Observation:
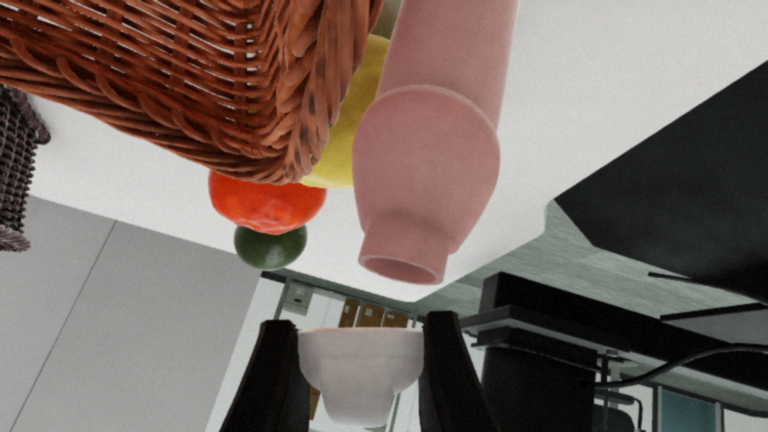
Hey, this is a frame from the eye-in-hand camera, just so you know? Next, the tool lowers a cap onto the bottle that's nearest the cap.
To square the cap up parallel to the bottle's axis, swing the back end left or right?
Left
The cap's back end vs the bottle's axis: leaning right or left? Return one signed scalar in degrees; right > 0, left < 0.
+14
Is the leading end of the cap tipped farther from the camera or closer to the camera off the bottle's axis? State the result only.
Closer
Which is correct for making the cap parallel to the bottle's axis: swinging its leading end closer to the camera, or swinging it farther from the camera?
Farther
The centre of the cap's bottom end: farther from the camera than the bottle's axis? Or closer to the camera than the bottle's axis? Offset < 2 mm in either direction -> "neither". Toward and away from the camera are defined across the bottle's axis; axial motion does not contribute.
Farther
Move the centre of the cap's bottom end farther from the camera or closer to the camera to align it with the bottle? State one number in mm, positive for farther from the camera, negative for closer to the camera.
-7.3
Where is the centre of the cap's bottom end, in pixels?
[362, 329]
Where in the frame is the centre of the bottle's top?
[400, 271]
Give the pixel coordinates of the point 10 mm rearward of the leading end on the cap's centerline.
[362, 377]
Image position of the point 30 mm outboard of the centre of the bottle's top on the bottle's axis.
[364, 419]
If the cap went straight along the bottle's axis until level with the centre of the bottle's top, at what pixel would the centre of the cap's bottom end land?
[377, 273]
